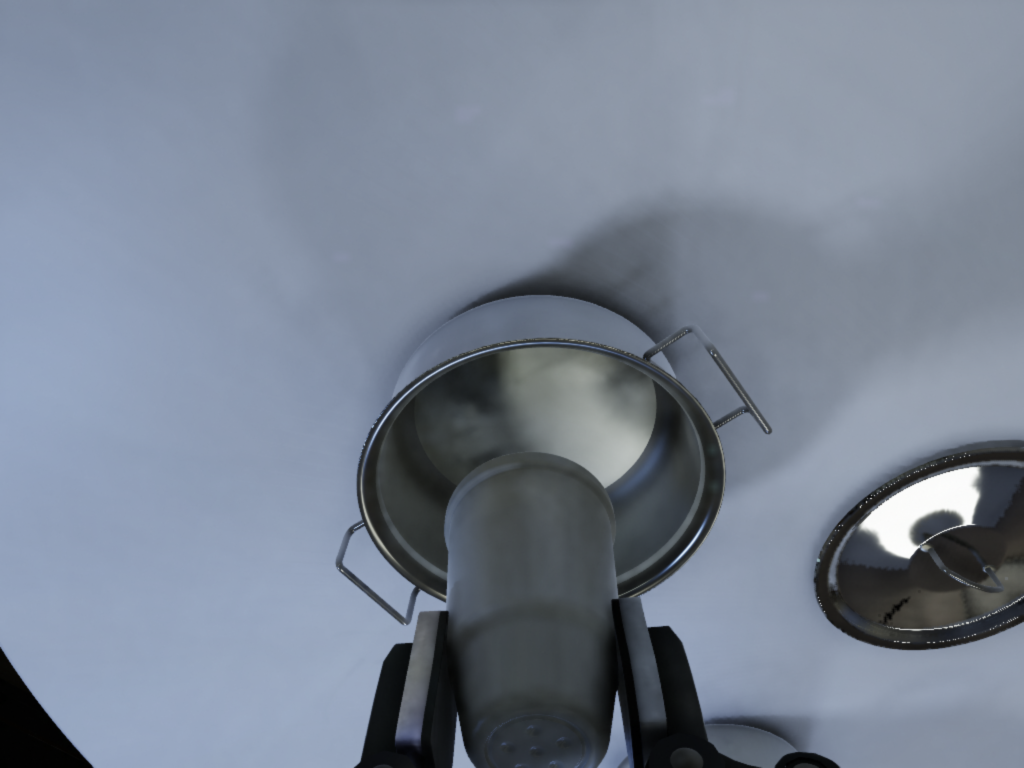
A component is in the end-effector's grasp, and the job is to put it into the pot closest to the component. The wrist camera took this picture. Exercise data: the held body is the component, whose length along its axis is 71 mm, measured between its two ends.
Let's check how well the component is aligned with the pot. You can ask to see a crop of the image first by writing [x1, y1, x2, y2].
[170, 158, 780, 768]
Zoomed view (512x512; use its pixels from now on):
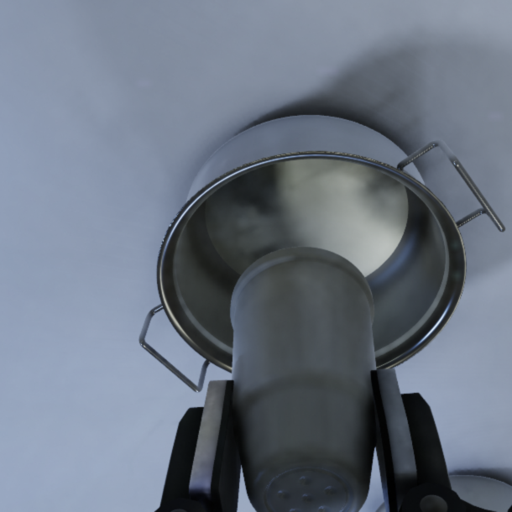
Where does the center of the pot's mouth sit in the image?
(311, 285)
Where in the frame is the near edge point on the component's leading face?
(298, 244)
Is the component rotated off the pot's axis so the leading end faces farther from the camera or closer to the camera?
farther
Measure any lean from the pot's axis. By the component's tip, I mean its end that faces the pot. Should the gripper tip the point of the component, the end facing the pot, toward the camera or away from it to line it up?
Toward the camera
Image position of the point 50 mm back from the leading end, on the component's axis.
(305, 424)
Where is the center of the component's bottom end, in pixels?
(301, 305)
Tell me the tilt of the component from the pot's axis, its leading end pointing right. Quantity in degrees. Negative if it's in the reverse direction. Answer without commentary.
1
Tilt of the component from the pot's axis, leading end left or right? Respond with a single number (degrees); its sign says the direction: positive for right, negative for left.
1
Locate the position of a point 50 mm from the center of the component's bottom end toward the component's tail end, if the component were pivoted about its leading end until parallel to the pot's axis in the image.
(308, 439)
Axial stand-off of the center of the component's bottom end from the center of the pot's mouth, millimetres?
3.5 mm
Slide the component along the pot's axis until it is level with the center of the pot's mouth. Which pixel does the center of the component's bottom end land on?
(301, 297)
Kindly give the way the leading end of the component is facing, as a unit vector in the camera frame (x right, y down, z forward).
[0.00, -0.44, 0.90]
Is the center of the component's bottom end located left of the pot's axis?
yes
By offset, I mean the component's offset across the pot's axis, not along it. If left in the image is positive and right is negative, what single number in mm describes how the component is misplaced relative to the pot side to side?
+3.5 mm
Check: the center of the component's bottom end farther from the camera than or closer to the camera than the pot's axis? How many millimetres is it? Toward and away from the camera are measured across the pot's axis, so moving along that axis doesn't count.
farther, 5.2 mm
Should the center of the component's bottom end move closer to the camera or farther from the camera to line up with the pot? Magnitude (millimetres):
closer, 5.2 mm
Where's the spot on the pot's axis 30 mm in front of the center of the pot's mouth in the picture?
(316, 355)
